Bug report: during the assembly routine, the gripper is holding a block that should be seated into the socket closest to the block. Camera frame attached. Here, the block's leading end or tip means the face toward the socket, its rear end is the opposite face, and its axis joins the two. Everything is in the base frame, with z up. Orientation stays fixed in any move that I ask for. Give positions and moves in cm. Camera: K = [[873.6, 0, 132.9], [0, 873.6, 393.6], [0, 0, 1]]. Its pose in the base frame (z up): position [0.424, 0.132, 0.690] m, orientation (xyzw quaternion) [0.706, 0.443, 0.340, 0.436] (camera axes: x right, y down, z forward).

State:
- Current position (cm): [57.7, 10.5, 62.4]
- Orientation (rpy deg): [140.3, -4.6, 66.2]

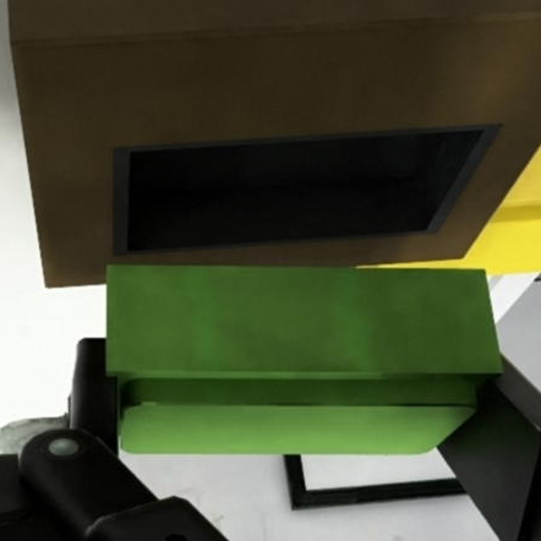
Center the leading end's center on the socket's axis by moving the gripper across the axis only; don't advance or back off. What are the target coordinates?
[58.0, 11.1, 62.4]
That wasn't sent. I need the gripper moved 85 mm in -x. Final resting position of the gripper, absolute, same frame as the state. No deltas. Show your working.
Now at [57.7, 10.5, 62.4]
Move by [-8.5, 0.0, 0.0]
x: 57.7 - 8.5 = 49.2
y: 10.5 + 0.0 = 10.5
z: 62.4 + 0.0 = 62.4
Answer: [49.2, 10.5, 62.4]
